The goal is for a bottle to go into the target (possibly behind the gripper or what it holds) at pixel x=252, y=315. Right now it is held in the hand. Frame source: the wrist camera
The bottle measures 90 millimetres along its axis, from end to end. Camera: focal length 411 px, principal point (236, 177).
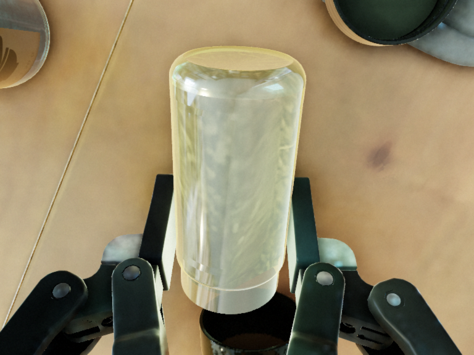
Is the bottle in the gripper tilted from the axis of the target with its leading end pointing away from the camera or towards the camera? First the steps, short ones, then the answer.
If it were straight, the bottle would be seen about 60° from end-on
It's seen about 48° from end-on
Its tail end leans 60 - 48 = 12° towards the camera, so its leading end points away from the camera
So: Away
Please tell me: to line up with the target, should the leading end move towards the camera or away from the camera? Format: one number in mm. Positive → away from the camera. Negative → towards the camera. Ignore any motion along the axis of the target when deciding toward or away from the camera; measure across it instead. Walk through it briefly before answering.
Leading end at (229, 277), target at (252, 315)
Gap along the axis ≈ 15.6 mm
Pushed straight in, it lands at (230, 310)
Its miss has a component of 5.8 px away from the camera
Scale that way ≈ 1.41 px/mm
Offset = 5.8 / 1.41 = 4.1 mm
So: -4.1
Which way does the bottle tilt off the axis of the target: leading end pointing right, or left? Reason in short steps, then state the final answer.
Leading end at (229, 277)
50 mm back along its center line: (234, 170)
If it were straight, that would be at (225, 159)
The difference has a component of 8.9 px right
At about 2.72 px/mm, that's 8.9 / 2.72 = 3.3 mm
Its tail end leans asin(3.3 / 50) = 4° that way, so its leading end points left
So: Left
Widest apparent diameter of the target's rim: 101 px
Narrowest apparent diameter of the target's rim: 61 px
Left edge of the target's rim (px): (201, 316)
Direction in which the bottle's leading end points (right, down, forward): [-0.04, 0.88, 0.48]
